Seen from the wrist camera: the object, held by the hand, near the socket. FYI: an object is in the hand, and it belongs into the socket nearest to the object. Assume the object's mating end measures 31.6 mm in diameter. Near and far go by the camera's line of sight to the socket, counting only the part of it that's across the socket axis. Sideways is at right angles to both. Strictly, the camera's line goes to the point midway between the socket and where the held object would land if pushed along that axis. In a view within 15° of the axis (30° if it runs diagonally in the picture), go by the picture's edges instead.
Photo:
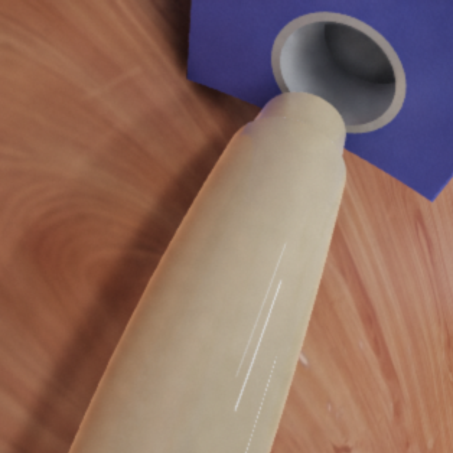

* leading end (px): [303, 126]
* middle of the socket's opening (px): [336, 75]
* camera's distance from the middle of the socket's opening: 12.6 cm
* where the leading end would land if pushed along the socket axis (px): [308, 121]
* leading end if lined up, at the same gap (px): [331, 80]

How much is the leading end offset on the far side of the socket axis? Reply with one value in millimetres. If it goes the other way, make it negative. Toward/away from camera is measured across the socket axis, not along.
19

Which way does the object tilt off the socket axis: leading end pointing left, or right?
left

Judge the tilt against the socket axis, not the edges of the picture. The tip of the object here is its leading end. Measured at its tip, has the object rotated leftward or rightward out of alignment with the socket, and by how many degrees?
Leftward, 10°

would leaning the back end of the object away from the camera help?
yes

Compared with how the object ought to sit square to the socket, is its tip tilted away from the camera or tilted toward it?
Away from the camera
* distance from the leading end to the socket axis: 20 mm
